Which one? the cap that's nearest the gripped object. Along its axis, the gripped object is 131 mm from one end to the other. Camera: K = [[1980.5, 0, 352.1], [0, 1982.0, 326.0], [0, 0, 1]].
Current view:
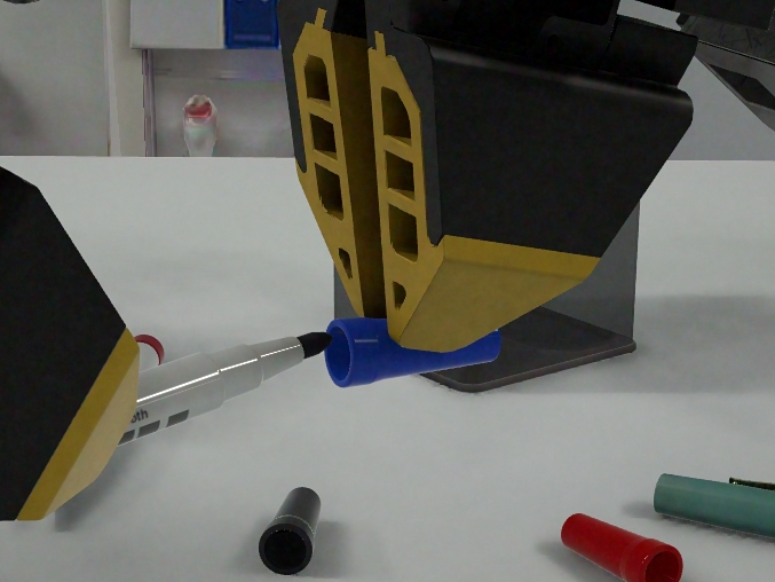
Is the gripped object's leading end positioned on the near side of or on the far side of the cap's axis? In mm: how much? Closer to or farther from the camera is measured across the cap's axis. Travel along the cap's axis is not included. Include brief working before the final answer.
Leading end at (331, 337), cap at (338, 353)
Gap along the axis ≈ 2.7 mm
Pushed straight in, it lands at (343, 336)
Its miss has a component of 7.3 px to the near side
Scale that way ≈ 2.15 px/mm
Offset = 7.3 / 2.15 = 3.4 mm
So: 3.4 mm to the near side
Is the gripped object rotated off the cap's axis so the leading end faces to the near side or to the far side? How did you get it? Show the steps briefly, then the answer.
If it were straight, the gripped object would be seen about 65° from end-on
It's seen about 58° from end-on
Its rear end leans 65 - 58 = 7° to the near side, so its leading end points to the far side
So: Far side
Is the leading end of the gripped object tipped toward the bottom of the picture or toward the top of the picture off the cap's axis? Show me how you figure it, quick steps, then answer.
Leading end at (331, 337)
30 mm back along its center line: (204, 381)
If it were straight, that would be at (189, 351)
The difference has a component of 31.7 px toward the bottom of the picture
At about 5.26 px/mm, that's 31.7 / 5.26 = 6.0 mm
Its rear end leans asin(6.0 / 30) = 12° that way, so its leading end points toward the top of the picture
So: Up
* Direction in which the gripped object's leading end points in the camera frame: [0.79, -0.28, 0.54]
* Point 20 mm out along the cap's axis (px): (245, 363)
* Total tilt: 14°
